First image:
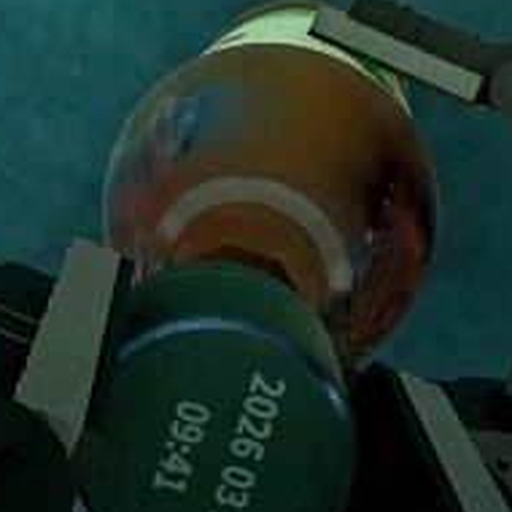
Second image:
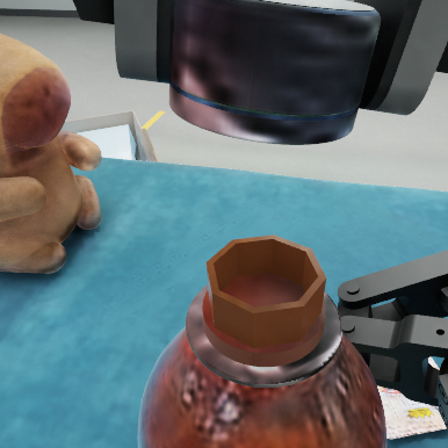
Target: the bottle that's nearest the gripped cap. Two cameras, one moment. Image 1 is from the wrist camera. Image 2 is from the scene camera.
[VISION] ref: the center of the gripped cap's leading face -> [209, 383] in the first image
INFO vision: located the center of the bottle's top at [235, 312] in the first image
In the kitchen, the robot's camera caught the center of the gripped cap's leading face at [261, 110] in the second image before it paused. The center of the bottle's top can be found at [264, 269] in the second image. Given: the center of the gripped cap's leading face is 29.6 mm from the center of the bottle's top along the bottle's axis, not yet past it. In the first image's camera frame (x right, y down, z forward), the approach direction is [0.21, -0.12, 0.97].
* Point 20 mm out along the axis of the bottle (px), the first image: [218, 374]
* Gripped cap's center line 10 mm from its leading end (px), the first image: [210, 427]
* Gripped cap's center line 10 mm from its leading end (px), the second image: [271, 40]
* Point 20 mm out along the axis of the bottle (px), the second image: [268, 176]
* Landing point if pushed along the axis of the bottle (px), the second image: [257, 258]
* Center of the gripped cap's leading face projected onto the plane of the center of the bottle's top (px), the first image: [237, 289]
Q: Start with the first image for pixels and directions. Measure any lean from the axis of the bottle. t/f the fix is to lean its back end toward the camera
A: false
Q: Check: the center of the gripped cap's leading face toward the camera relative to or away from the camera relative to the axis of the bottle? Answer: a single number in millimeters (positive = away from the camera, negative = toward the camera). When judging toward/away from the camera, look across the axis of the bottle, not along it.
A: -3.4
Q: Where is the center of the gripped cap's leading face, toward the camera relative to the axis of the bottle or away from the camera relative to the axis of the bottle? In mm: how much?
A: Toward, 3.4 mm
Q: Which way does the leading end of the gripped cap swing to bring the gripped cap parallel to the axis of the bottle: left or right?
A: Right
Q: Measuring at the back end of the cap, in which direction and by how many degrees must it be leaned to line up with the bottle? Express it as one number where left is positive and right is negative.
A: +8°
